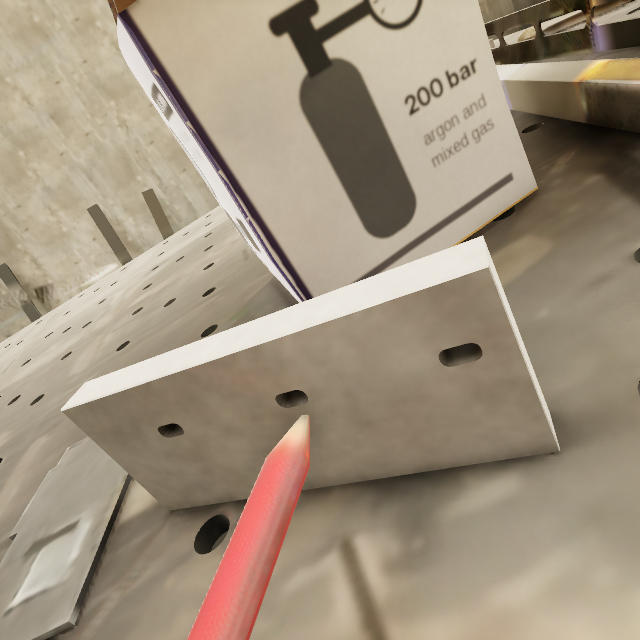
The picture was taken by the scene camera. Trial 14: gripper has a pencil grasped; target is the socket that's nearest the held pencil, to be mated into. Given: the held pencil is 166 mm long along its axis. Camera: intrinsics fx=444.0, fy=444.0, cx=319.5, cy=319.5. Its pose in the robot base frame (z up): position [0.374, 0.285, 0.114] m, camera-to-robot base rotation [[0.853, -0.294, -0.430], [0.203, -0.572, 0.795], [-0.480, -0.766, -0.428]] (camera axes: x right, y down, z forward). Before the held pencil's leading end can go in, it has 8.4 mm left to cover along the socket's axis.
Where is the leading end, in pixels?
(305, 416)
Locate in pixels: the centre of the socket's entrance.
(291, 399)
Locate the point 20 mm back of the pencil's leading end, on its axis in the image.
(280, 480)
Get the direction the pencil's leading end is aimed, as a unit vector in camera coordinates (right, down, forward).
[0.29, -0.64, 0.71]
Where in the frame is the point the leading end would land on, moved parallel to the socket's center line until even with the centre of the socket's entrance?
(311, 395)
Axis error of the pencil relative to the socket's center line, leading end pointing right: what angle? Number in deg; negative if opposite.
4
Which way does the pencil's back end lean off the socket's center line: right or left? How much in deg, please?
4 degrees left
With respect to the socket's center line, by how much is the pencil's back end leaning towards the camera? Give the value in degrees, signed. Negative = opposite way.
-7
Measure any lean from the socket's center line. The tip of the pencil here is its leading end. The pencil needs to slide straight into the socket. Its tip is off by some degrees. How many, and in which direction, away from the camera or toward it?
7 degrees, toward the camera.
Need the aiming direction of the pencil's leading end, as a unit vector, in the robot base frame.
[0.13, 0.99, 0.05]
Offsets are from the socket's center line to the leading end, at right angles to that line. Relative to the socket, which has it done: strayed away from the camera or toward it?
toward
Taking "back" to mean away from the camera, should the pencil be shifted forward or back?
back
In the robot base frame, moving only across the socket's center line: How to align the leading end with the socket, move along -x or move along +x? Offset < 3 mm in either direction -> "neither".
-x
